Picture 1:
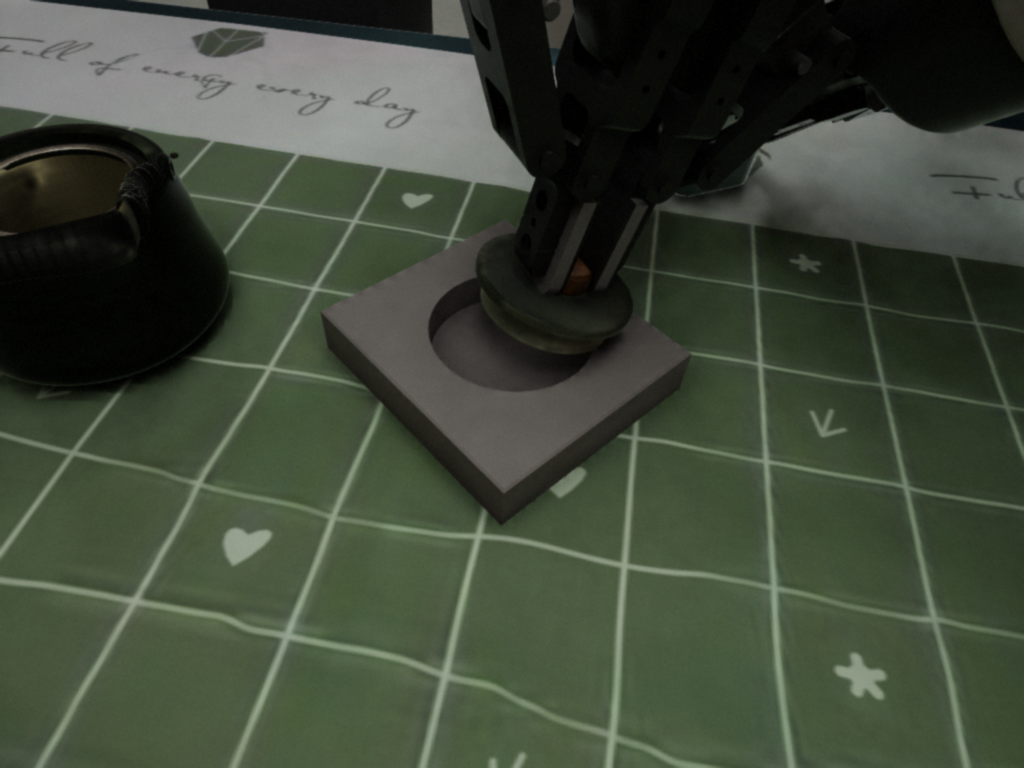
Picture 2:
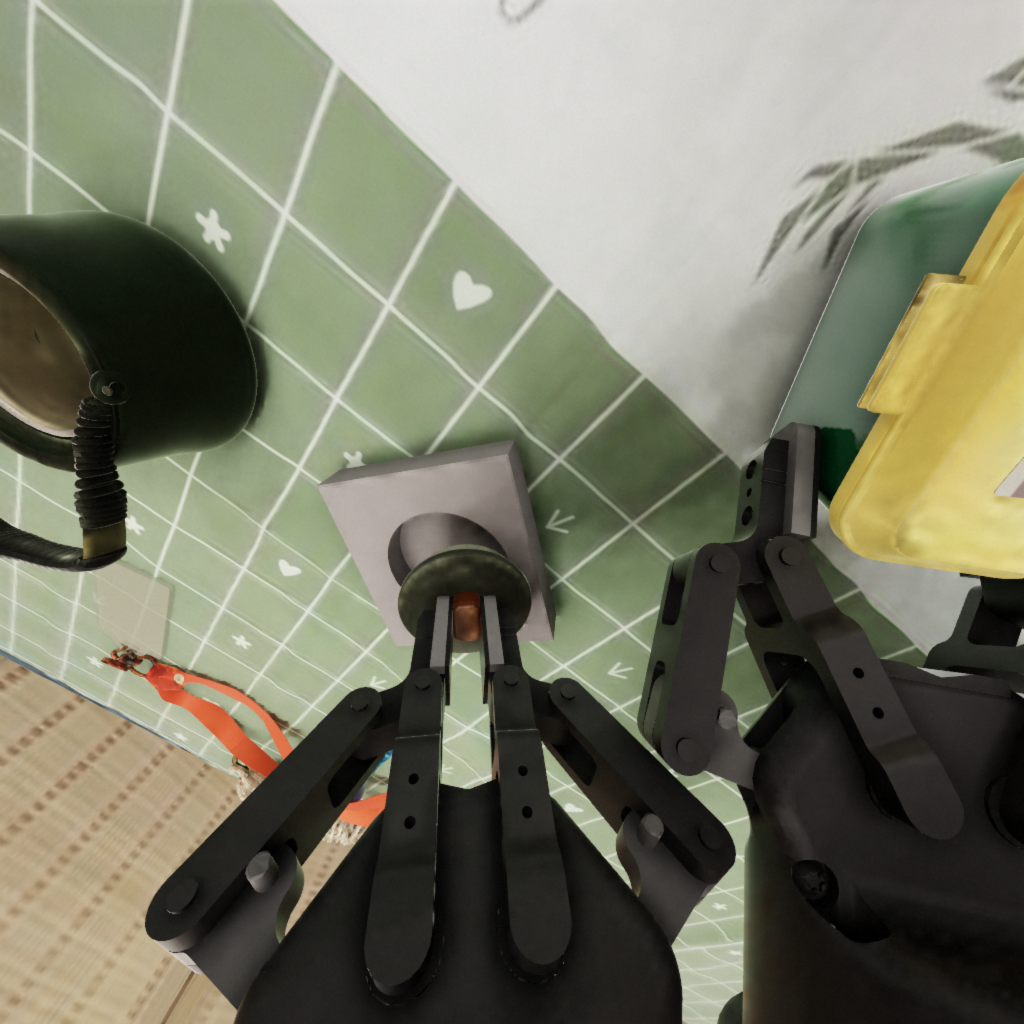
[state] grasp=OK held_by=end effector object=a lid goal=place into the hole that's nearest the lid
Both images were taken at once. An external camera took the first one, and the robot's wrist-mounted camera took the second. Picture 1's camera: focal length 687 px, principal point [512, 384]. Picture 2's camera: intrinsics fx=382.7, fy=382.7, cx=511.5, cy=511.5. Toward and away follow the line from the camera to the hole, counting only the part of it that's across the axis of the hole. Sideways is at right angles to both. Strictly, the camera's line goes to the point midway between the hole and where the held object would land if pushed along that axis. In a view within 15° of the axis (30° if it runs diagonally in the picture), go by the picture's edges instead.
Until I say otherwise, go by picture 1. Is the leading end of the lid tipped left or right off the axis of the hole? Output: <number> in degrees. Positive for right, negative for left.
-14
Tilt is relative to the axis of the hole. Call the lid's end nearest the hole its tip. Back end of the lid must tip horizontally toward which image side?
Left
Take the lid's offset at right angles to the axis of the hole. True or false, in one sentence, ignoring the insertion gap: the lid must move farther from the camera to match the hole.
False, it must not move farther from the camera.
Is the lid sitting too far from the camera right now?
Yes
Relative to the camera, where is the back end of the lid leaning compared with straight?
Away from the camera
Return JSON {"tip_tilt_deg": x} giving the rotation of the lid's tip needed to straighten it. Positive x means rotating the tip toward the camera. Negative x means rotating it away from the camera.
{"tip_tilt_deg": -8}
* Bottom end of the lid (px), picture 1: [544, 310]
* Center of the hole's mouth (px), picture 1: [512, 327]
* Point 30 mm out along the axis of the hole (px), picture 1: [517, 264]
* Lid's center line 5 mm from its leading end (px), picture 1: [548, 299]
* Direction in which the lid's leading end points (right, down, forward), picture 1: [-0.30, 0.71, 0.64]
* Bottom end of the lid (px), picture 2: [466, 586]
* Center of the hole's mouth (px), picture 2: [448, 568]
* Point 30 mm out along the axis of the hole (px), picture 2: [426, 611]
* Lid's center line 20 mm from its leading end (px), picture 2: [466, 617]
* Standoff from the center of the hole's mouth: 8 mm
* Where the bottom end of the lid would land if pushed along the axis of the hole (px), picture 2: [470, 576]
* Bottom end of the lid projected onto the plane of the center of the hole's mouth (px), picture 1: [542, 324]
